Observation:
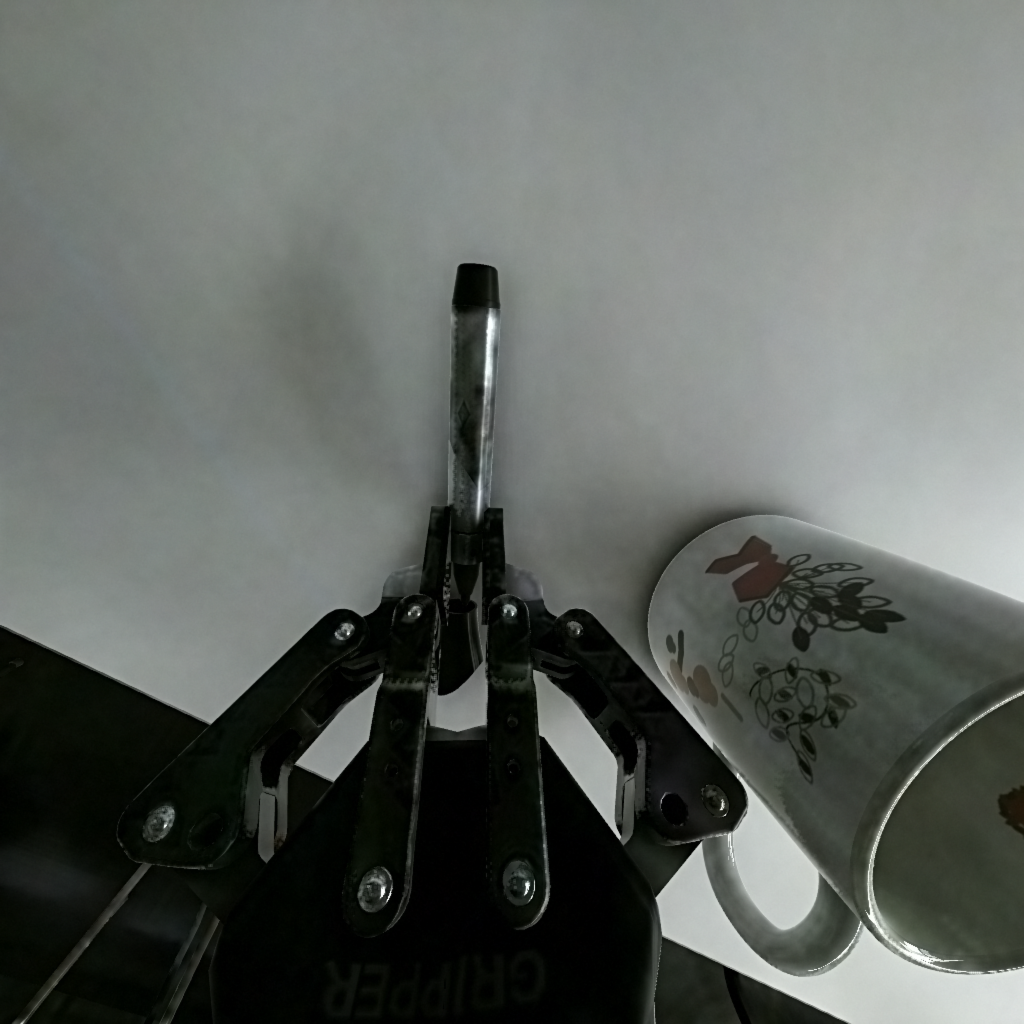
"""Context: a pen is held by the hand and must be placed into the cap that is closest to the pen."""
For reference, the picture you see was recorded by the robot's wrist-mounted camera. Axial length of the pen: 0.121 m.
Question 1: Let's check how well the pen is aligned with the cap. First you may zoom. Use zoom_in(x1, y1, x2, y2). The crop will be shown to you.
zoom_in(420, 540, 530, 650)
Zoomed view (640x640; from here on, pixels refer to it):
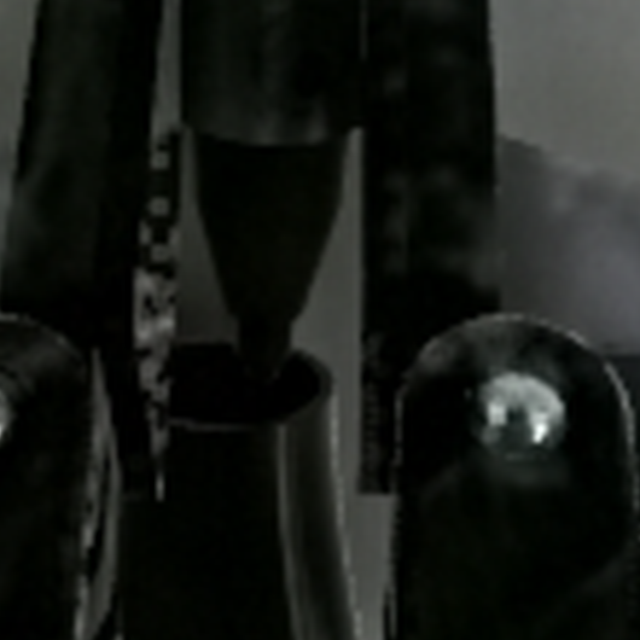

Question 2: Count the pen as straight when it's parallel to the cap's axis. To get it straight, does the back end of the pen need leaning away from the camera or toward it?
Away from the camera

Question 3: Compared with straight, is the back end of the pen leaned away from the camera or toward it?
Toward the camera

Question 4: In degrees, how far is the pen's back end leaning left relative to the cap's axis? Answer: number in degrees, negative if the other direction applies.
0.7

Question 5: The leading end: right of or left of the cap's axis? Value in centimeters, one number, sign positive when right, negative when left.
0.3

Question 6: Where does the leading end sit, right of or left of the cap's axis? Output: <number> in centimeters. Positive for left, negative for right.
-0.3
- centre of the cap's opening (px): (225, 381)
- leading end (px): (262, 381)
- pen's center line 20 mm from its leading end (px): (271, 135)
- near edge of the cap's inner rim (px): (222, 425)
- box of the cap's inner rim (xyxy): [129, 341, 320, 424]
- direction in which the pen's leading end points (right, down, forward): [-0.08, 0.92, 0.38]
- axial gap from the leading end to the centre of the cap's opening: 0.1 cm
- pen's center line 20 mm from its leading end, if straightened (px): (275, 113)
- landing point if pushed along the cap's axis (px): (261, 399)
